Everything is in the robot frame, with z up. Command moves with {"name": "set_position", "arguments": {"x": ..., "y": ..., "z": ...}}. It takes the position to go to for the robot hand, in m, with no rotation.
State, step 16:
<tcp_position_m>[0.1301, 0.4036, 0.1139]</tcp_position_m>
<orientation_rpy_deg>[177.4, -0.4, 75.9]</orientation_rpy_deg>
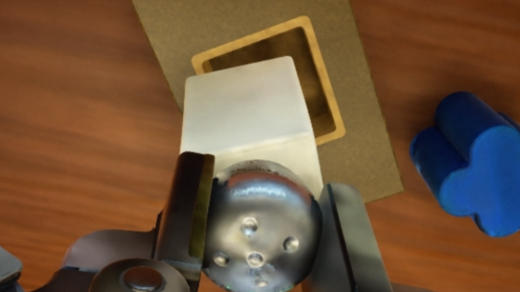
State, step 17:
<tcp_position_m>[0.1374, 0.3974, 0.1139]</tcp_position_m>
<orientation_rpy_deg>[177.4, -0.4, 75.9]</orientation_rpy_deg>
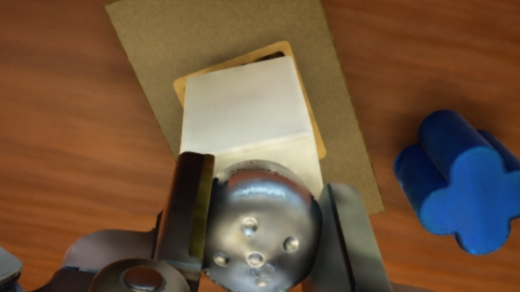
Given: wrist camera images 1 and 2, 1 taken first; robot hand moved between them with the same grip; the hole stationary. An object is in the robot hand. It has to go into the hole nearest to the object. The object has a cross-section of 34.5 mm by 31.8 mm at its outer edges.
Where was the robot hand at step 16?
[0.1301, 0.4036, 0.1139]
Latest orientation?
[177.4, -0.4, 75.9]
